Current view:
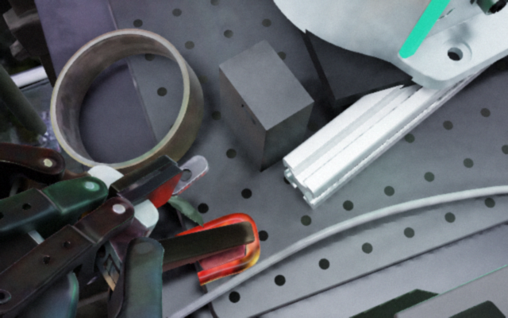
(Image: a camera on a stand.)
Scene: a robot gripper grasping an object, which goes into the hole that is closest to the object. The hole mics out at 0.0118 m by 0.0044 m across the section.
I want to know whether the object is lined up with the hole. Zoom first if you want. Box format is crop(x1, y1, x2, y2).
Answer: crop(150, 70, 320, 240)
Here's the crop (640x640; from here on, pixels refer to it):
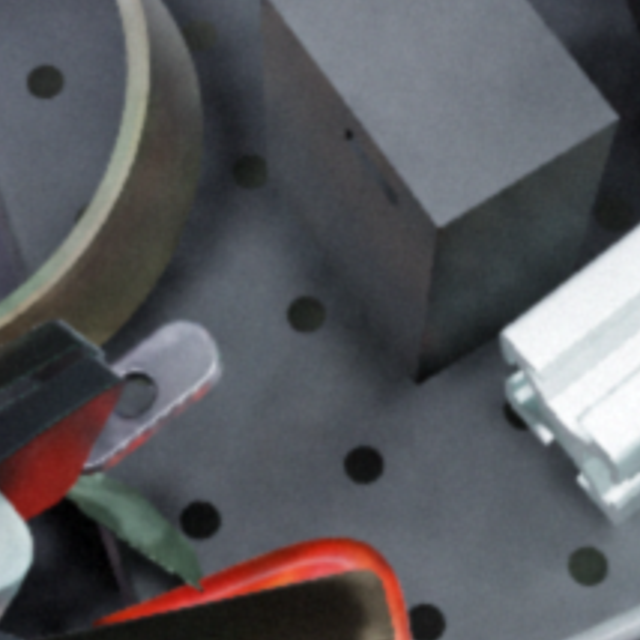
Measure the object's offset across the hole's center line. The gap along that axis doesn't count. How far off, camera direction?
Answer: 6 mm too close to the camera.
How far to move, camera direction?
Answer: 6 mm away from the camera.
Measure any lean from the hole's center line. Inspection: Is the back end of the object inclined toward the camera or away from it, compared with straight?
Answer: The back end is inclined 6° away from the camera.
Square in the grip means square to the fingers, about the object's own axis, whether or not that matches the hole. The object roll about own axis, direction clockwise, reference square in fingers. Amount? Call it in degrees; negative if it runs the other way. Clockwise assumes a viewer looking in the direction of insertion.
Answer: -8
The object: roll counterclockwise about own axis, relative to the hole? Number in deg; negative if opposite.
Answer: 5
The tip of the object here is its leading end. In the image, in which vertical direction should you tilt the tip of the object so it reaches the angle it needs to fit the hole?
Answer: Down
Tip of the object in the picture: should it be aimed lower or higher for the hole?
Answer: lower
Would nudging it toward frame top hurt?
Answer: No
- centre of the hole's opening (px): (370, 167)
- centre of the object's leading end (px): (211, 337)
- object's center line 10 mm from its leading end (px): (146, 387)
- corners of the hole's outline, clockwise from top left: (345, 125), (397, 194), (395, 208), (345, 140)
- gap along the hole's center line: 30 mm
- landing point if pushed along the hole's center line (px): (413, 215)
